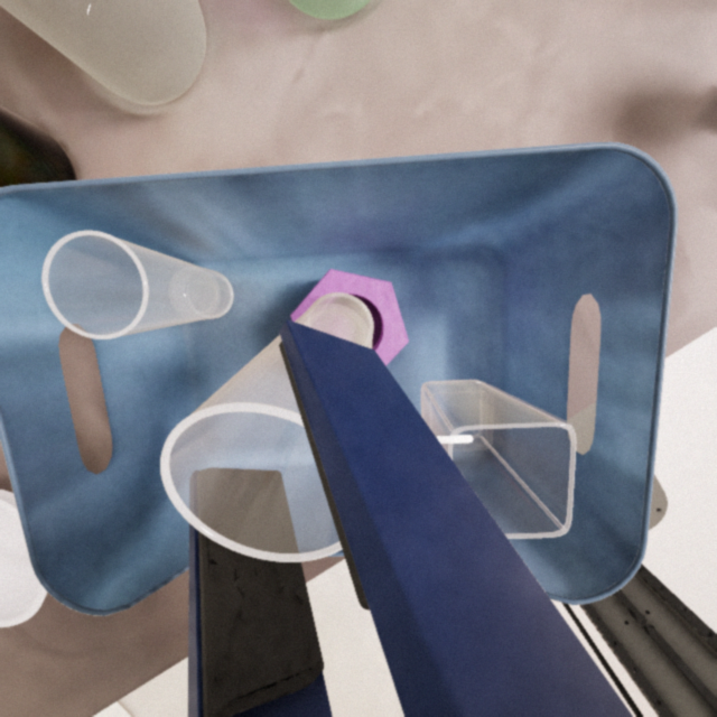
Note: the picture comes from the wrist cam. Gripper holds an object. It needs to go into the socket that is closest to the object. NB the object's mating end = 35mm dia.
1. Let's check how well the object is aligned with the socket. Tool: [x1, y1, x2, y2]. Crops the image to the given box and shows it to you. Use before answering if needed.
[110, 160, 550, 600]
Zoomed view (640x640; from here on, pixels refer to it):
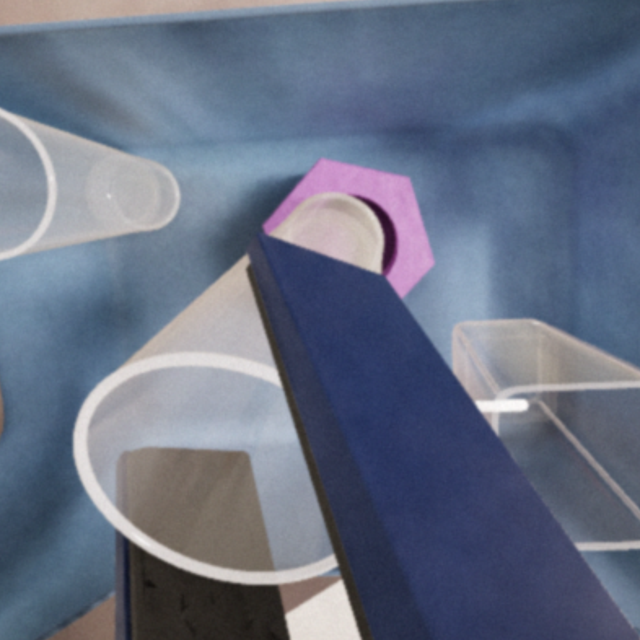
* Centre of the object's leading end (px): x=334, y=240
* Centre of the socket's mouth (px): x=348, y=244
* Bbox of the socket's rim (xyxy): [299, 194, 398, 293]
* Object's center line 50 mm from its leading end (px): x=303, y=308
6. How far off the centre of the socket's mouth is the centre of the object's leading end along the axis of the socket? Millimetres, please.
Unclear when looking along the axis: probably 0 to 11 mm. A side view would settle it.
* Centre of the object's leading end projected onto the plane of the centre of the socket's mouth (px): x=336, y=238
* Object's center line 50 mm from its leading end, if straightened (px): x=317, y=252
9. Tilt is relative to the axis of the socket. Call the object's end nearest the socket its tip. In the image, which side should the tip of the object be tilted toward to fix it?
Left
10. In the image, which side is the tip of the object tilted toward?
Right
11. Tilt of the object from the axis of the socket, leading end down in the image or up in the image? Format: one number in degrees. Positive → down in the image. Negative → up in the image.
-16
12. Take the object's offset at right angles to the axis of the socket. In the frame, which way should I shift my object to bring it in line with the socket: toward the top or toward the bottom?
bottom
